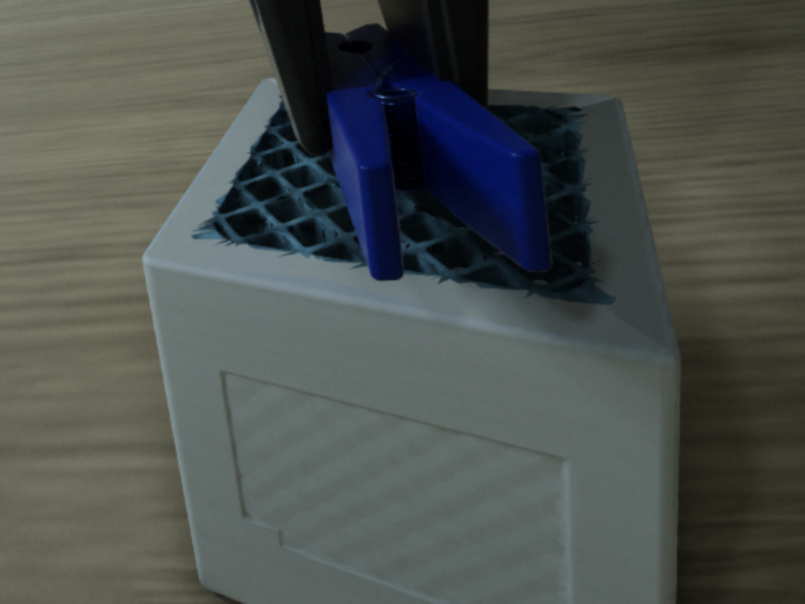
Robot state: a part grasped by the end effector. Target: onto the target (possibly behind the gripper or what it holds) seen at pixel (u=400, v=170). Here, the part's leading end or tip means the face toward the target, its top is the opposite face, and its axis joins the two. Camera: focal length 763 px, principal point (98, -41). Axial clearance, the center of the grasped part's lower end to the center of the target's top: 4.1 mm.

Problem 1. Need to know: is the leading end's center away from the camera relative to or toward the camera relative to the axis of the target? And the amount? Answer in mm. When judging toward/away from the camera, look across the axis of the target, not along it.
toward, 5 mm

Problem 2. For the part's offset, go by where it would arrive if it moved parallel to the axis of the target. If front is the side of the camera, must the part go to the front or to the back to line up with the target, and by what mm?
To the back, 5 mm.

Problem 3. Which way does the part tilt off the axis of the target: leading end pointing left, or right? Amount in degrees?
right, 2 degrees

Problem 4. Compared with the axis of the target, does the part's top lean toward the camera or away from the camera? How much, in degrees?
away, 10 degrees

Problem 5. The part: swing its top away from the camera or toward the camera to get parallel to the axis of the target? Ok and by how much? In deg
toward, 10 degrees

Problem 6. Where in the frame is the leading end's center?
(383, 157)

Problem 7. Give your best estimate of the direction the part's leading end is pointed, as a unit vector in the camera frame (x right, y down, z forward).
[0.14, 0.99, 0.07]
